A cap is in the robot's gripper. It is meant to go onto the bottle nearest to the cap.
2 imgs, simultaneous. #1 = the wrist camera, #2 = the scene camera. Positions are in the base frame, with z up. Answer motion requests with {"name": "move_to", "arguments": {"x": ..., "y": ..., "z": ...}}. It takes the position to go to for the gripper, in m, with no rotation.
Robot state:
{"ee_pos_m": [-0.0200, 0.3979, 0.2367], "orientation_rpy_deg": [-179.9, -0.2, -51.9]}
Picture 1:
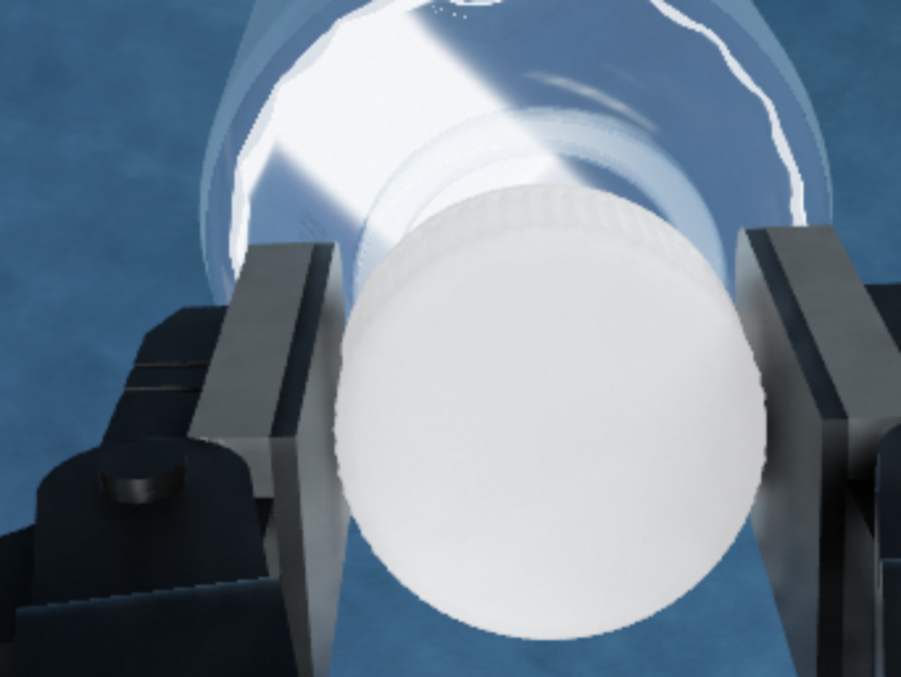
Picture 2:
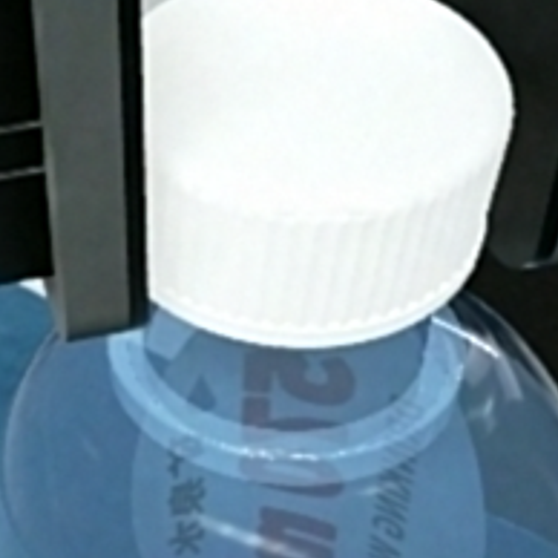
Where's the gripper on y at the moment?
0.3979
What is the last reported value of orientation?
[-179.9, -0.2, -51.9]
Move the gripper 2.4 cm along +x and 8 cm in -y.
{"name": "move_to", "arguments": {"x": 0.0040, "y": 0.3179, "z": 0.2367}}
